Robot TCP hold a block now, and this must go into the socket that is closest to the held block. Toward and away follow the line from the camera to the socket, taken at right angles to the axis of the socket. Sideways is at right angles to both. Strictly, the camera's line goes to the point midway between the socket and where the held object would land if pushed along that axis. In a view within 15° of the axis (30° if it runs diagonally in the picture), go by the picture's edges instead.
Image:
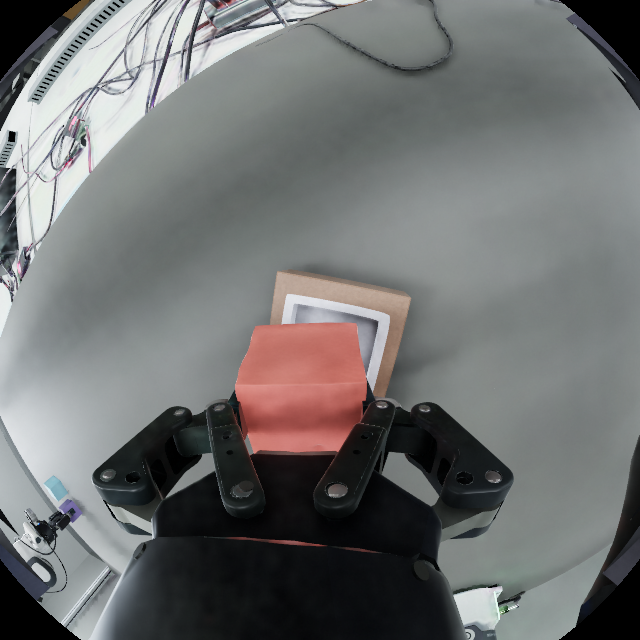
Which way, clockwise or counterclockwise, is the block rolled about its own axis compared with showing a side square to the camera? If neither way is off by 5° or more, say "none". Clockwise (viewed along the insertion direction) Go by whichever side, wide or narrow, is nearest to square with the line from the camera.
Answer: none
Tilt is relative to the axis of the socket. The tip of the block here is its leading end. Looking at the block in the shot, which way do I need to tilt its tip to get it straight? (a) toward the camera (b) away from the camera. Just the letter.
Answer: b
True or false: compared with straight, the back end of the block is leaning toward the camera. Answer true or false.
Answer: false
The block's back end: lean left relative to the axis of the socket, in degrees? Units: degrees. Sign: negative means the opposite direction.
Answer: -15
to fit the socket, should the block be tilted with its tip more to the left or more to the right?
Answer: right
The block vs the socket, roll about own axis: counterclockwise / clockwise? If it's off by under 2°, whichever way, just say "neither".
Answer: Counterclockwise
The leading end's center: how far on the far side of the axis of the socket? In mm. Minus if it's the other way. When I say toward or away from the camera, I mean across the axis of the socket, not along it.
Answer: 4.6
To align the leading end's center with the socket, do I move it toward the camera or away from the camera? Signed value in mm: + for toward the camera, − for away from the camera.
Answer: 4.6
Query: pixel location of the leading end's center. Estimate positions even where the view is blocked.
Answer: [308, 363]
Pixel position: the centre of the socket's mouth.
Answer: [329, 350]
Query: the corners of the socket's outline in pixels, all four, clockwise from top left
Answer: [293, 301], [382, 320], [363, 395], [282, 376]
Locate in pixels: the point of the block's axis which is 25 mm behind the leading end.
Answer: [307, 387]
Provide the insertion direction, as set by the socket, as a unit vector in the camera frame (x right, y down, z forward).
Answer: [0.17, -0.22, 0.96]
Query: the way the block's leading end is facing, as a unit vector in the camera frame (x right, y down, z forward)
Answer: [-0.02, -0.44, 0.90]
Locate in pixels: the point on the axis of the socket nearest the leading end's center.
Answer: [324, 364]
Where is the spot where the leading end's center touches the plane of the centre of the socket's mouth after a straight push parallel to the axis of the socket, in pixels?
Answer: [315, 350]
